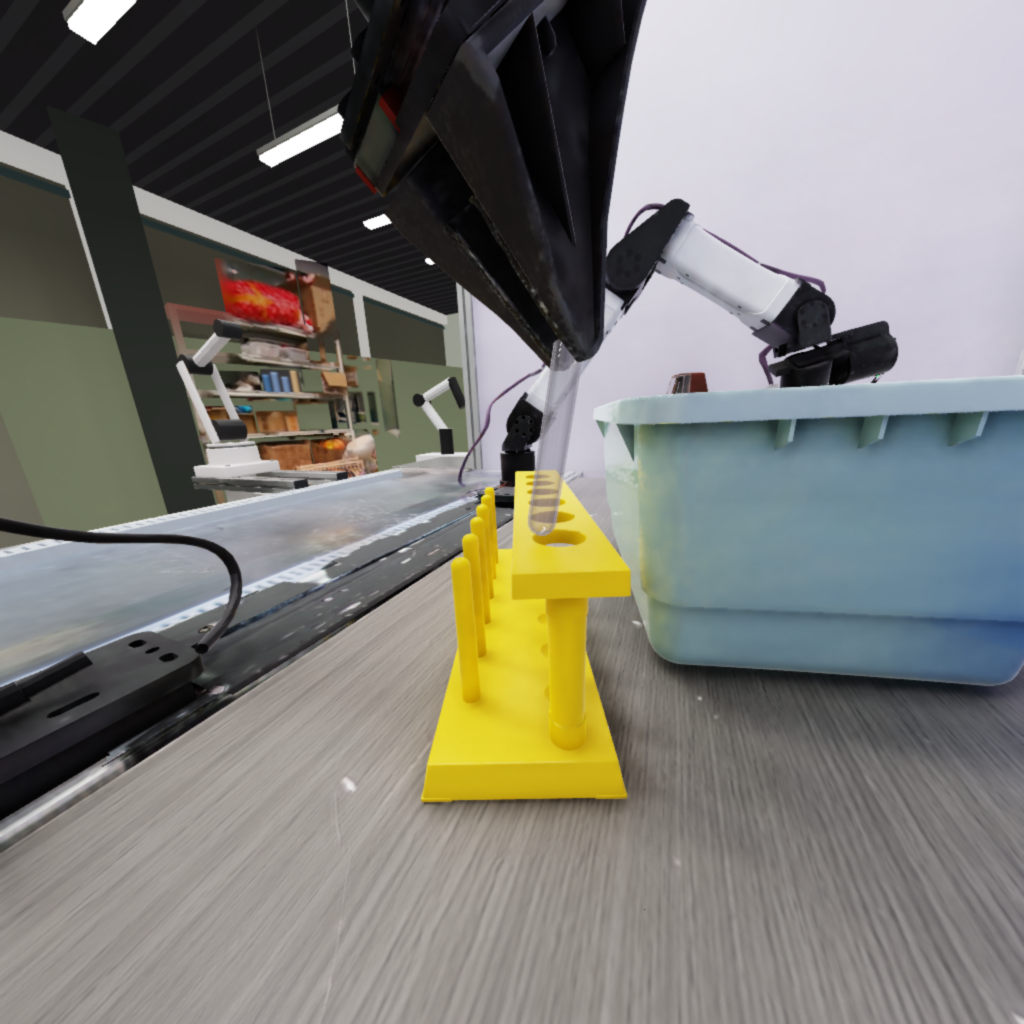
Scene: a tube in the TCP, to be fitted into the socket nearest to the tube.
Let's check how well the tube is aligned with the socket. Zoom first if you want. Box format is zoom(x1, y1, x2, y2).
zoom(480, 430, 650, 600)
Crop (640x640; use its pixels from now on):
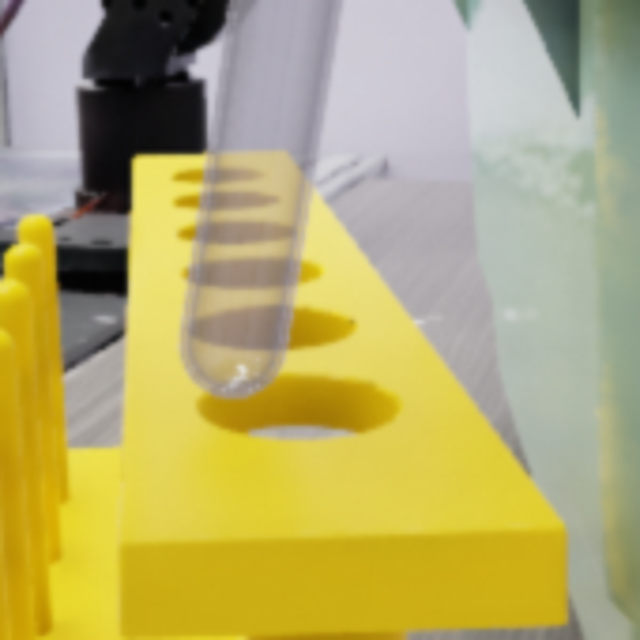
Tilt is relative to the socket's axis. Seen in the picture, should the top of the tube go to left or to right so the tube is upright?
left
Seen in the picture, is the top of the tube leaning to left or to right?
right
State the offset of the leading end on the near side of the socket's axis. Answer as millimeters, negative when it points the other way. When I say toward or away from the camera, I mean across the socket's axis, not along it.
3.9
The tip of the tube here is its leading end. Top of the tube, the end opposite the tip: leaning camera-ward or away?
Away
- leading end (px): (224, 397)
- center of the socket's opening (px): (298, 403)
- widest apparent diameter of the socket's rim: 200 px
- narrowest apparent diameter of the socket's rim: 65 px
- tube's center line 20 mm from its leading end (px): (253, 212)
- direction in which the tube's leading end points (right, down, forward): [-0.15, 0.99, 0.08]
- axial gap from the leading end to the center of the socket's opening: 2.2 mm
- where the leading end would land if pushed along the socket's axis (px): (224, 416)
